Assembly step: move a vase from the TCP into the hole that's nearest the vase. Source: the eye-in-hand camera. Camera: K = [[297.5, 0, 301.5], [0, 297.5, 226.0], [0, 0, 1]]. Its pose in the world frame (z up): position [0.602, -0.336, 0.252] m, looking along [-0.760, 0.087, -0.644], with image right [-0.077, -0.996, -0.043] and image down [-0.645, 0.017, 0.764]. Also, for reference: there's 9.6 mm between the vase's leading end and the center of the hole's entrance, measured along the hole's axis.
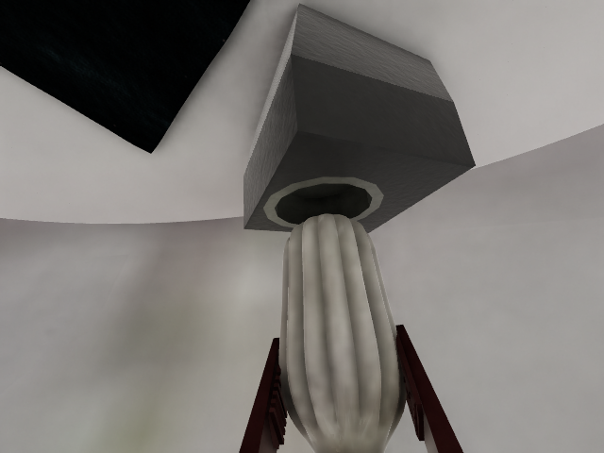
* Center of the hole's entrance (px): (323, 207)
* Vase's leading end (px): (326, 235)
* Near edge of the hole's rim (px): (320, 183)
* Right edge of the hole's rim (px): (372, 201)
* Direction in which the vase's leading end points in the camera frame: [-0.03, -0.76, 0.64]
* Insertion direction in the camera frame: [-0.08, -0.93, 0.37]
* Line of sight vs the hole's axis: 65 degrees
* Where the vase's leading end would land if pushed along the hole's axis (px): (325, 222)
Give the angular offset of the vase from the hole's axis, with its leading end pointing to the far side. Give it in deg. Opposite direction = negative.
+19
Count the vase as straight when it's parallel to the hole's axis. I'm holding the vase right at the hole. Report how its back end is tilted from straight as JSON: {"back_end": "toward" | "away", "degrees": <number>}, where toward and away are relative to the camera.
{"back_end": "toward", "degrees": 19}
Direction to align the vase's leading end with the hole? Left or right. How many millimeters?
0.1 mm left
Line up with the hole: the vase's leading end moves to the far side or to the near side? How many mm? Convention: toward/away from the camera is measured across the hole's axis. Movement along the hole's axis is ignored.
24.4 mm to the near side
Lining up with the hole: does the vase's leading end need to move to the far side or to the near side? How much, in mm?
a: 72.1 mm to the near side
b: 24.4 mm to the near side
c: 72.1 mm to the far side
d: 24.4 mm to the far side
b
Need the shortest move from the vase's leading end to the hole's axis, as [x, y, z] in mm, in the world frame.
[23.0, 0.8, 8.0]
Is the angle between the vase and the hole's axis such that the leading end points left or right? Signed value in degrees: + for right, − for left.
0
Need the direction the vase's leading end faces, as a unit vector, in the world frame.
[0.01, 0.07, -1.00]
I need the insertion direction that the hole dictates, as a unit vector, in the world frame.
[0.32, 0.10, -0.94]
